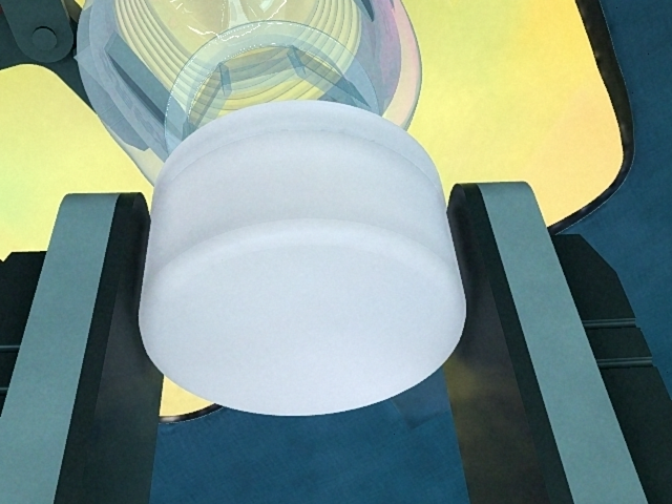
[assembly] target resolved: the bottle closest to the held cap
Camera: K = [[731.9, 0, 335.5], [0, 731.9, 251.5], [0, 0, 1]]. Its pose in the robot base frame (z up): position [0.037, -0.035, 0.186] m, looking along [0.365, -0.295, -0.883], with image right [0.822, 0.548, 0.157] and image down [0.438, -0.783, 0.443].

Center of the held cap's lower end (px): [299, 214]
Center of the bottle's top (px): [286, 168]
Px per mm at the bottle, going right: 7.7
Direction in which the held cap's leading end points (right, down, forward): [-0.07, -0.76, 0.65]
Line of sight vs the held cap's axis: 47°
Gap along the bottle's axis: 14.9 mm
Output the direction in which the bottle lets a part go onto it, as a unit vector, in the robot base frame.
[0.00, 0.00, -1.00]
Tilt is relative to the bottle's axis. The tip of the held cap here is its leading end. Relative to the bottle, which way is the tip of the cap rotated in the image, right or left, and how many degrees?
Right, 10 degrees
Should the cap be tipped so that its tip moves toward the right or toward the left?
Its tip should move toward the left.
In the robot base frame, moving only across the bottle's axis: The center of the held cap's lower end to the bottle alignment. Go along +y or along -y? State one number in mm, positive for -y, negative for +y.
0.0
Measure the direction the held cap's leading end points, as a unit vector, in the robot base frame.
[-0.15, 0.37, -0.92]
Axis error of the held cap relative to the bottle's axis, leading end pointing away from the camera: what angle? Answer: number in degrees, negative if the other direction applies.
-21
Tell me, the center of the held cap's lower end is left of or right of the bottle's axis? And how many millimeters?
0.0 mm
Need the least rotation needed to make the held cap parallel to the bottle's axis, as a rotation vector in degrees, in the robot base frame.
[-22, -9, 0]
